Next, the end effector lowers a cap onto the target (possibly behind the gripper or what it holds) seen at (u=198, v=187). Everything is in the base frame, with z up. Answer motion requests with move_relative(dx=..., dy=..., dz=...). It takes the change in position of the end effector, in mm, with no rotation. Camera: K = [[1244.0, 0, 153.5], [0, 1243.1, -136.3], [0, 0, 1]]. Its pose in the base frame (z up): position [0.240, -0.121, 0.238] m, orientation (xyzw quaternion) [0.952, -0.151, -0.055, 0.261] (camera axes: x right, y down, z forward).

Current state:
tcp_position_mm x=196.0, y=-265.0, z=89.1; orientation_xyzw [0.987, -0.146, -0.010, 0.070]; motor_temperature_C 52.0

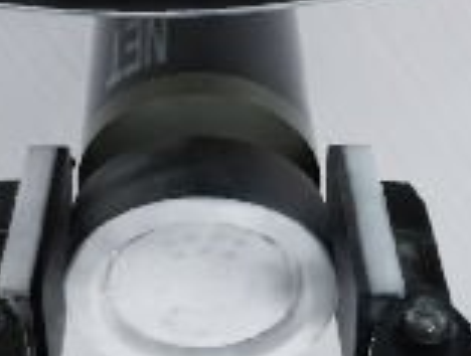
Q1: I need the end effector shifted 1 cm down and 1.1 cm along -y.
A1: move_relative(dx=0.0, dy=-11.0, dz=-10.0)
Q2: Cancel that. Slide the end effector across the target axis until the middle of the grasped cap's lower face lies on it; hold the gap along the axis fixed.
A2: move_relative(dx=-0.9, dy=-3.1, dz=0.0)
